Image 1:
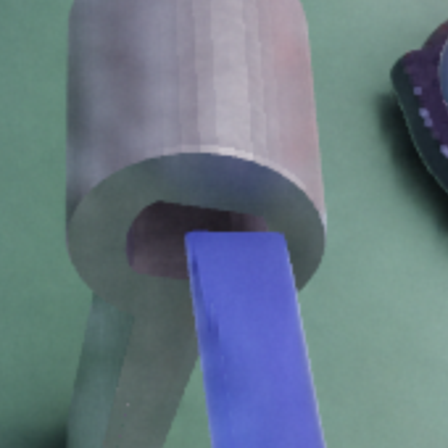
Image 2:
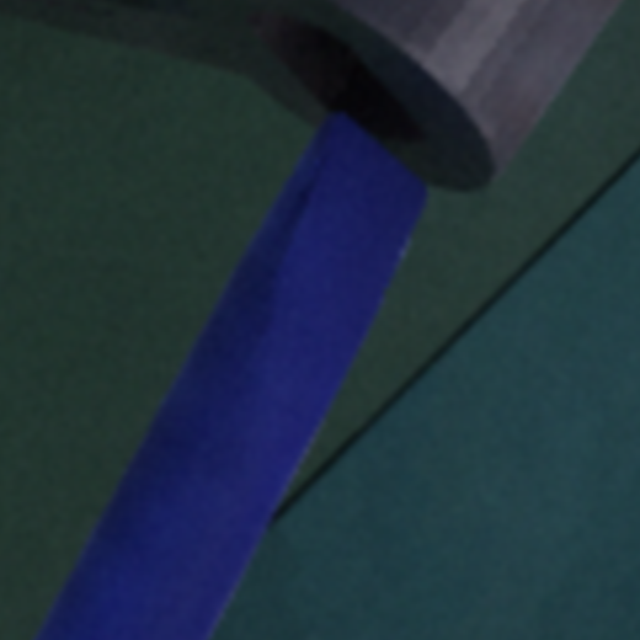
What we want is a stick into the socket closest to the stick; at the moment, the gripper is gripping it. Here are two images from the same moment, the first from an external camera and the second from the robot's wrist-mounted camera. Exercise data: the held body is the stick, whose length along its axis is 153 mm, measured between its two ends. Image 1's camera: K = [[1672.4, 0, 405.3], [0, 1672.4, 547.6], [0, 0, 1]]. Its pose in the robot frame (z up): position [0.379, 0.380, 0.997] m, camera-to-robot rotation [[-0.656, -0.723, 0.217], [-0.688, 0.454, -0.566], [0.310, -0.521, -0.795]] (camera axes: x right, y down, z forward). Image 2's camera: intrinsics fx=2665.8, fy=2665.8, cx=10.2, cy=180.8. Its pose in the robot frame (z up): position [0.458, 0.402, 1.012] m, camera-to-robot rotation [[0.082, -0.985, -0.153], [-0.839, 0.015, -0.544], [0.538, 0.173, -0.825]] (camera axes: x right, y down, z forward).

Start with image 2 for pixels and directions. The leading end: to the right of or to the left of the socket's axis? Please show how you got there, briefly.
Leading end at (381, 148), socket at (335, 77)
Gap along the axis ≈ 2.9 mm
Pushed straight in, it lands at (408, 110)
Its miss has a component of 78.4 px to the right
Scale that way ≈ 17.11 px/mm
Offset = 78.4 / 17.11 = 4.6 mm
Final answer: right

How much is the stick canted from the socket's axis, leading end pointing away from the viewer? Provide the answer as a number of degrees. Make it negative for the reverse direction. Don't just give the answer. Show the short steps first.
If it were straight, the stick would be seen about 73° from end-on
It's seen about 67° from end-on
Its tail end leans 73 - 67 = 6° toward the viewer, so its leading end points away from the viewer
Final answer: 6

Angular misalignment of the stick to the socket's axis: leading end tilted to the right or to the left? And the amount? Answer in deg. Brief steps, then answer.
Leading end at (381, 148)
30 mm back along its center line: (142, 600)
If it were straight, that would be at (84, 573)
The difference has a component of 61.3 px to the right
At about 18.33 px/mm, that's 61.3 / 18.33 = 3.3 mm
Its tail end leans asin(3.3 / 30) = 6° that way, so its leading end points to the left
Final answer: left, 6°

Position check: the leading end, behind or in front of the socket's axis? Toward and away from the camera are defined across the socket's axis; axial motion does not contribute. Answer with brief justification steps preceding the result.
Image 2: leading end at (381, 148), socket at (335, 77)
Image 1: leading end at (234, 234), socket at (197, 245)
Let g be the gap along the axis, d the offset away from image 2's camera, and s the offset to the right in image 2
s ≈ 4.6 mm
In image 2 it looks 1.9 mm out along the axis: 0.95 g + 0.31 d = 1.9
In image 1 it looks 3.1 mm across the axis (right is positive): 0.41 d + 0.91 s = 3.1
Solving: g = 2.9 mm, d = -2.6 mm
Final answer: in front
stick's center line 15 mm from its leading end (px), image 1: (254, 360)
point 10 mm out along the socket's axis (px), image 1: (201, 336)
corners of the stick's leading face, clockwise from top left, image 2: (327, 107), (340, 106), (435, 189), (421, 190)
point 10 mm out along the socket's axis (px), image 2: (241, 211)
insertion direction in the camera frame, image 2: [0.58, -0.79, 0.21]
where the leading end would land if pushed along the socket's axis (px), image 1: (232, 208)

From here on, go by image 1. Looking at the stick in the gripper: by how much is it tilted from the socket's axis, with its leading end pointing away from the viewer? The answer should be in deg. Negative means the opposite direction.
8

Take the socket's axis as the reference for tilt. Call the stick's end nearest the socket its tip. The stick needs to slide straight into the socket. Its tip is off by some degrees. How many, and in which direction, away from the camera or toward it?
8 degrees, away from the camera.
